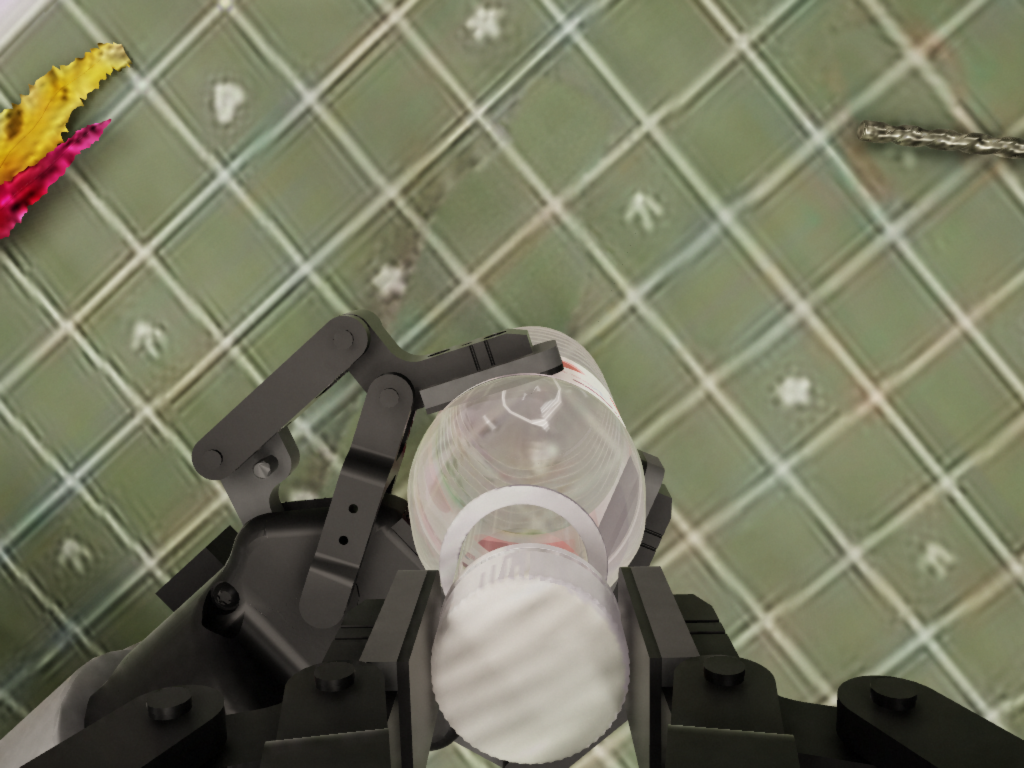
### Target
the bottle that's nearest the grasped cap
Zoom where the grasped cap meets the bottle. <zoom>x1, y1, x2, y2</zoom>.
<zoom>330, 388, 710, 768</zoom>
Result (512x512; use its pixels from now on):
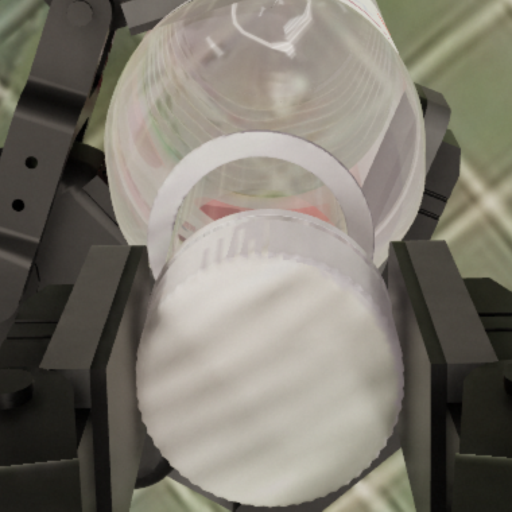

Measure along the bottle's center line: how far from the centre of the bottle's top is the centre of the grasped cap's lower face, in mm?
23.9 mm

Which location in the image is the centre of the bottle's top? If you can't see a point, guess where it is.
[260, 242]

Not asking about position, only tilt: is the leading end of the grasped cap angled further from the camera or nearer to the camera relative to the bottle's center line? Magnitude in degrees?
Nearer, 0.2°

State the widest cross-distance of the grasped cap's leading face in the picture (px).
247 px

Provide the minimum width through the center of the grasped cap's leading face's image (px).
232 px

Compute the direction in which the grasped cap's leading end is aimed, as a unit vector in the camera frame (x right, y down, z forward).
[0.02, -0.15, 0.99]

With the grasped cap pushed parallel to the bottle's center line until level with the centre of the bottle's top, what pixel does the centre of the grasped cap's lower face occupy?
[271, 258]

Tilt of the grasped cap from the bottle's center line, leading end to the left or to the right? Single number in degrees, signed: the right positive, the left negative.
-0.2

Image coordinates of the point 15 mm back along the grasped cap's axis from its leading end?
[269, 381]

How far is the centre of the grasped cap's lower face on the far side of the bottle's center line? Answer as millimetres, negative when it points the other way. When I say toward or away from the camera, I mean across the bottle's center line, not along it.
2.4

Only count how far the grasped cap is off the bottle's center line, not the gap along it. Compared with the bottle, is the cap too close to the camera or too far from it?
Too far

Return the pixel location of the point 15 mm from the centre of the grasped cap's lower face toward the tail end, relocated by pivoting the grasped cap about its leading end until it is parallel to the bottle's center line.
[268, 381]
